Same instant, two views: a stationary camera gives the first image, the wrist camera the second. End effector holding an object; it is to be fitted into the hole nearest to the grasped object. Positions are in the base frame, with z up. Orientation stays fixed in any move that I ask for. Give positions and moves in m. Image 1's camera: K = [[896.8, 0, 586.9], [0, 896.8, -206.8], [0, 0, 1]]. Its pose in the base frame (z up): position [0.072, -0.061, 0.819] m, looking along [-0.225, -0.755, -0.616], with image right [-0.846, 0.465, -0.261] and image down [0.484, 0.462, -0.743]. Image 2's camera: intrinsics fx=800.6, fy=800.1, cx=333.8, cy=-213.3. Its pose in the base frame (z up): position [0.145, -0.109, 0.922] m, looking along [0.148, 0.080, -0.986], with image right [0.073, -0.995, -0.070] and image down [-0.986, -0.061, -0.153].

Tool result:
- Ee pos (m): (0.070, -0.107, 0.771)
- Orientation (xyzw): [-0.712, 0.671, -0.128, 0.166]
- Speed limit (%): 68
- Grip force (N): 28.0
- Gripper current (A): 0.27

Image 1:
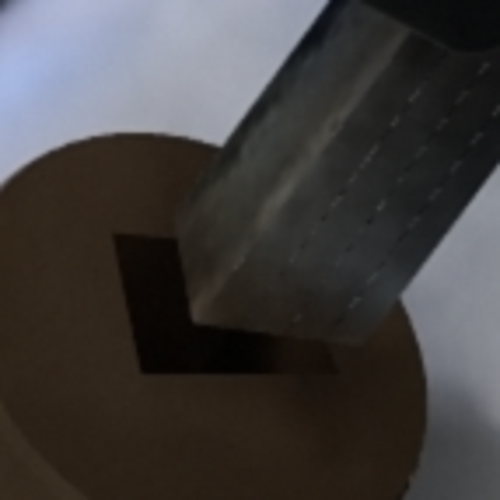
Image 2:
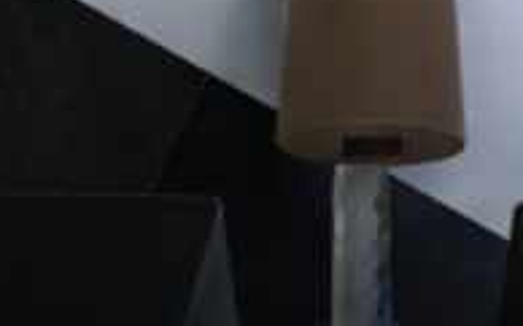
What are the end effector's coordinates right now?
(0.070, -0.107, 0.771)
